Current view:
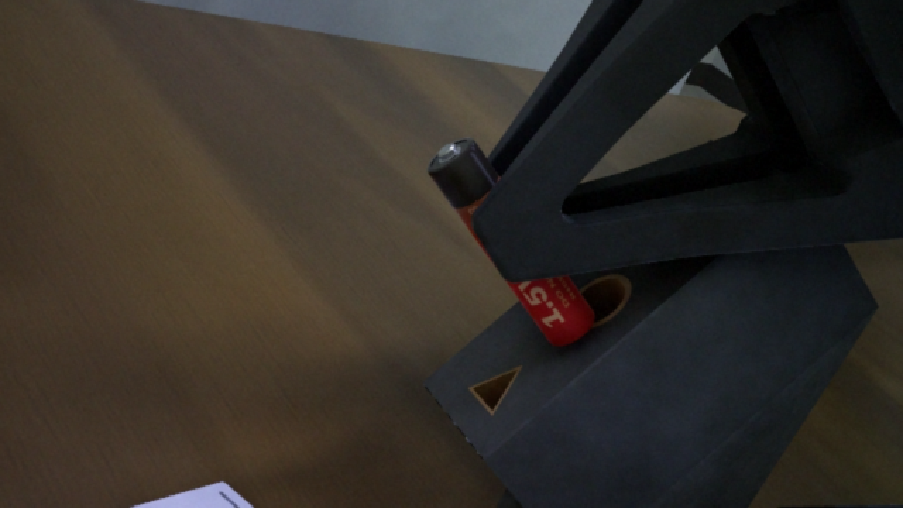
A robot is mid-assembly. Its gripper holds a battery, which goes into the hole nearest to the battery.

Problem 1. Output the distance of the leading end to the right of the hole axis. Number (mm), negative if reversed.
-7.0
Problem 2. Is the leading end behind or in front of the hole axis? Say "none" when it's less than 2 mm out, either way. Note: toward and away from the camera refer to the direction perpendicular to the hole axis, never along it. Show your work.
Leading end at (573, 329), hole at (597, 301)
Gap along the axis ≈ 0.6 mm
Pushed straight in, it lands at (574, 331)
Its miss has a component of 11.1 px toward the viewer
Scale that way ≈ 2.88 px/mm
Offset = 11.1 / 2.88 = 3.9 mm
So: In front
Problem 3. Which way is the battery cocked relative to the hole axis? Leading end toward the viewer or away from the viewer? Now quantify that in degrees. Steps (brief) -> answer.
Leading end at (573, 329)
30 mm back along its center line: (489, 210)
If it were straight, that would be at (490, 217)
The difference has a component of 7.7 px away from the viewer
At about 2.52 px/mm, that's 7.7 / 2.52 = 3.1 mm
Its back end leans asin(3.1 / 30) = 6° that way, so its leading end points toward the viewer
So: 6° toward
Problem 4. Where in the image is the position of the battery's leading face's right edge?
(595, 314)
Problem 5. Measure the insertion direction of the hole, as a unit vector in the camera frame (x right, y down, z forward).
[0.54, 0.70, 0.46]
